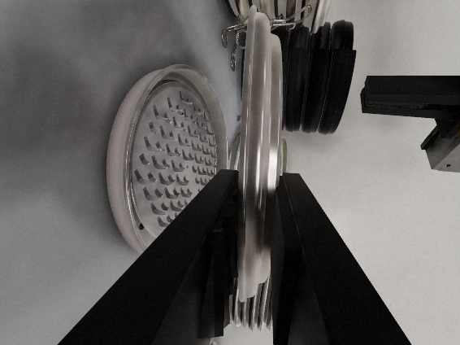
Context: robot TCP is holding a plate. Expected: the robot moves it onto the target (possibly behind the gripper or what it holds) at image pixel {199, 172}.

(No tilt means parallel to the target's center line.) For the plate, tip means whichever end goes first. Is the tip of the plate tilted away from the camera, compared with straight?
No
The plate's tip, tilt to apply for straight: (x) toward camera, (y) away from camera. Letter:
y
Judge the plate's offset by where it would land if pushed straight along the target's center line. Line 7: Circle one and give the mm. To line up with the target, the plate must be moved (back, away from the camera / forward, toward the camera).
Back, away from the camera, 25.7 mm
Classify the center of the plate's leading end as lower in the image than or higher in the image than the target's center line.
Higher
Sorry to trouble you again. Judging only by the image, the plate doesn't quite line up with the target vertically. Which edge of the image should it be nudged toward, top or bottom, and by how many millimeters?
Bottom, 6.8 mm
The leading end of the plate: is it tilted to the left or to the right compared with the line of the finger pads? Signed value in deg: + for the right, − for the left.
-88
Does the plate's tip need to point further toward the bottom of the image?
No
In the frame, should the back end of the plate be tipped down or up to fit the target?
down
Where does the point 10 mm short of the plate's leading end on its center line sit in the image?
(263, 168)
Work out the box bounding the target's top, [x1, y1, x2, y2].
[126, 64, 228, 267]
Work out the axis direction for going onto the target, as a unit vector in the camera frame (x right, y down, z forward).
[-0.98, -0.12, 0.14]
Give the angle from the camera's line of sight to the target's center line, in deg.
65
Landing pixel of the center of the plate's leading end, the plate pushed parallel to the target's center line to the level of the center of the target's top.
(182, 161)
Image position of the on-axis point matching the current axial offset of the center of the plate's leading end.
(254, 178)
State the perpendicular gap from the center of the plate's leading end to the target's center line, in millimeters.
26.6
